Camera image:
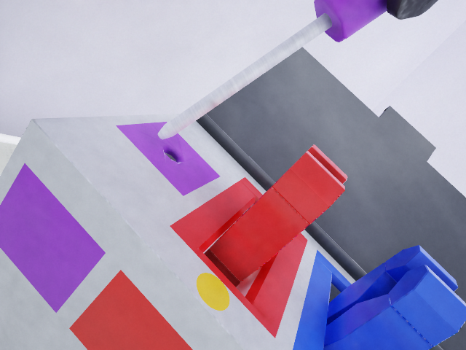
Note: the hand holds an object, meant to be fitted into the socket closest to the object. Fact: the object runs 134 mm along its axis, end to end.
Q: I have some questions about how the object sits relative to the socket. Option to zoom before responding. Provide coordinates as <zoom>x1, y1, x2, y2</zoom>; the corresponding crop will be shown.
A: <zoom>90, 60, 230, 200</zoom>
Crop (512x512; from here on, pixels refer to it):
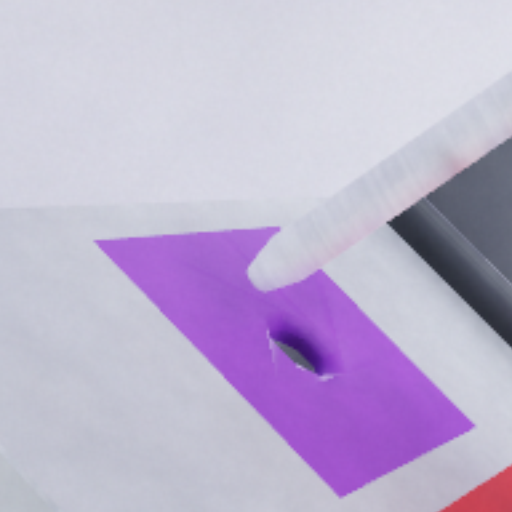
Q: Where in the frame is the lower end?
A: [253, 282]
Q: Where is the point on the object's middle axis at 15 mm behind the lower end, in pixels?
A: [381, 193]
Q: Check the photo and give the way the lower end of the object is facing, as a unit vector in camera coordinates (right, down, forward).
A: [-0.83, 0.56, 0.07]
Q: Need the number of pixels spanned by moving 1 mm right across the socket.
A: 9.6
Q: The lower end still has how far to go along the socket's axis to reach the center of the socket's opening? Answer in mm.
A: 5.5 mm
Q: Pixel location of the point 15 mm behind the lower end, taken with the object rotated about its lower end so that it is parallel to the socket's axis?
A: [343, 164]
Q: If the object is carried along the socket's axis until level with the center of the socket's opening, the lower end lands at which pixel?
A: [222, 322]
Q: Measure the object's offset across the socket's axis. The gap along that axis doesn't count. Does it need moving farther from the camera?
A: Yes.
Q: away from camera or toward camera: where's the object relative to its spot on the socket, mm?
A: toward camera, 7.8 mm
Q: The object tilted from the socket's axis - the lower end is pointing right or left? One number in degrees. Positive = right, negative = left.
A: -17
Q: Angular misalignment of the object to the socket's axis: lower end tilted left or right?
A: Left
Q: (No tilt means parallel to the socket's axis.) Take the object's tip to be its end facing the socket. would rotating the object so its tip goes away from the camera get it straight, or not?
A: yes
